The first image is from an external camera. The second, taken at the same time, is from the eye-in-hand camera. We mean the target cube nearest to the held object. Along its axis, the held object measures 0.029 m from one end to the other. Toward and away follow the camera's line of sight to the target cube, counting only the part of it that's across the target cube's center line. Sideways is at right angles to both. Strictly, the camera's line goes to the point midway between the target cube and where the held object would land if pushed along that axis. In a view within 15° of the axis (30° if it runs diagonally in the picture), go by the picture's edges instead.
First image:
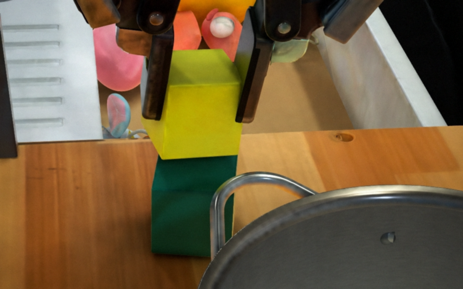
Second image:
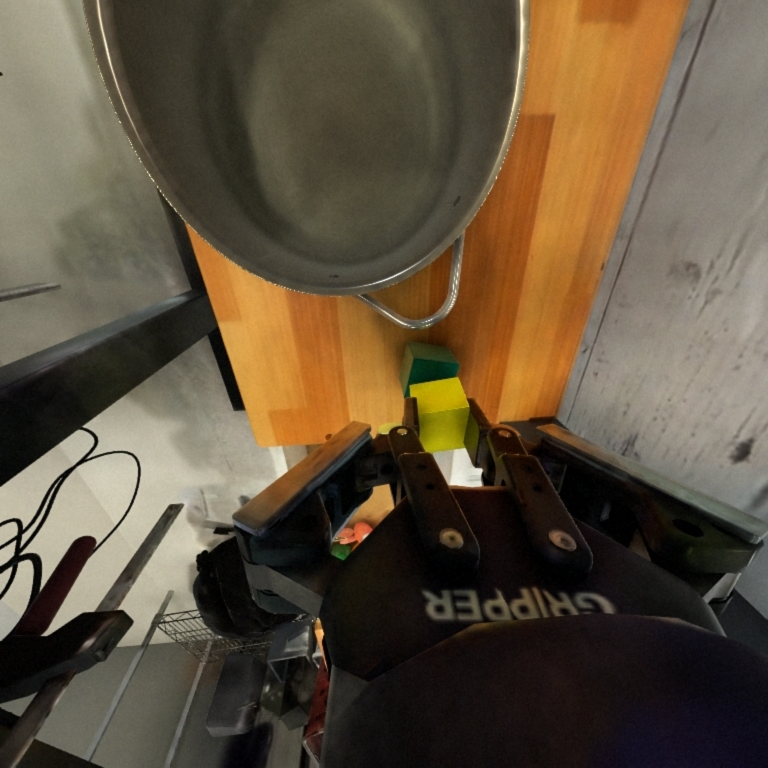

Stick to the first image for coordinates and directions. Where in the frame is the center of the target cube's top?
[195, 168]
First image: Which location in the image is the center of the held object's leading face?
[188, 138]
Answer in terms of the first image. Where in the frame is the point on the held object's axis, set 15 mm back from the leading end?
[193, 102]
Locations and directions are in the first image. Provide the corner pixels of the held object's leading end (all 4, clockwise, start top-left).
[140, 122], [213, 118], [238, 155], [161, 160]
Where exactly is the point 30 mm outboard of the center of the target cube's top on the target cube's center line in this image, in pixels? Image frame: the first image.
[198, 97]
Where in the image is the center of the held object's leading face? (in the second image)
[436, 400]
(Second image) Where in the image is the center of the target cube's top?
[431, 382]
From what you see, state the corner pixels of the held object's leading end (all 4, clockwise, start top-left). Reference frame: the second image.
[409, 384], [458, 376], [461, 414], [416, 421]
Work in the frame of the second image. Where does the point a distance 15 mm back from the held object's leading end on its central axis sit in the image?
[439, 415]
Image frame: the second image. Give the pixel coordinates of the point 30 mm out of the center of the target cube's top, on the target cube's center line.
[443, 409]
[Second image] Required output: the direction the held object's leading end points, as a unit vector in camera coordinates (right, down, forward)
[0.02, -0.54, 0.84]
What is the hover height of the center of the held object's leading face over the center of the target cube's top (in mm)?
8
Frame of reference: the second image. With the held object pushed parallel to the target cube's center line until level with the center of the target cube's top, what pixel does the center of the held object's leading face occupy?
[433, 393]
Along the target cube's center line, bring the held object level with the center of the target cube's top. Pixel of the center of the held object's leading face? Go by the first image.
[188, 155]
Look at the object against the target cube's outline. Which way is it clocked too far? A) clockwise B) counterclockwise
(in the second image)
B
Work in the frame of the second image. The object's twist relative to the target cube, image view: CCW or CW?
CCW
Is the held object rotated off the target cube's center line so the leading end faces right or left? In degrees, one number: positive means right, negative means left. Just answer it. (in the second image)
6
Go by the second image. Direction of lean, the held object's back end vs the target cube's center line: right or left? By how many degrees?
6° left
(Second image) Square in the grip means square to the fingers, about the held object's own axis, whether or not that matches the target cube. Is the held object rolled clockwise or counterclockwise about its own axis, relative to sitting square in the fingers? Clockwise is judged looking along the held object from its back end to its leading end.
Counterclockwise
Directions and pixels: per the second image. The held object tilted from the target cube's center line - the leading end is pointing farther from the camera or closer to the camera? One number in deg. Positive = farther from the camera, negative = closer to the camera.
-1
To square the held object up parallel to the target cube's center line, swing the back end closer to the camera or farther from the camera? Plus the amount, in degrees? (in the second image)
1° closer
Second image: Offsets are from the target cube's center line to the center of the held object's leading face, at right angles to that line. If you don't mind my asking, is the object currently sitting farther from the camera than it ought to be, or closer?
farther
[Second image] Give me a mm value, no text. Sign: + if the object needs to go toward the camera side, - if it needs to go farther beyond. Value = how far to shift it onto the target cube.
8
